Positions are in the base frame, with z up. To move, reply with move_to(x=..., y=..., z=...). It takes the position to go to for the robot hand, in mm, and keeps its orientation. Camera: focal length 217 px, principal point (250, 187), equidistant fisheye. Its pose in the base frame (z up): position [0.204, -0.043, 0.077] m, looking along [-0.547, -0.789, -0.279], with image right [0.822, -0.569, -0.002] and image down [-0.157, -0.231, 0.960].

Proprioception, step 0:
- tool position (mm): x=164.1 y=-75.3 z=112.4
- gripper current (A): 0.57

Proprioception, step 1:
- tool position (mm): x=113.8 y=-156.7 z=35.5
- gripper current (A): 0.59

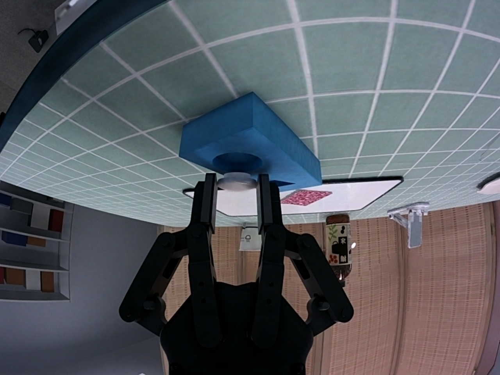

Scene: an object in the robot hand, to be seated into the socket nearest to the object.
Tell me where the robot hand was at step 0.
x=164.1 y=-75.3 z=112.4

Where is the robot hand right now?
x=113.8 y=-156.7 z=35.5
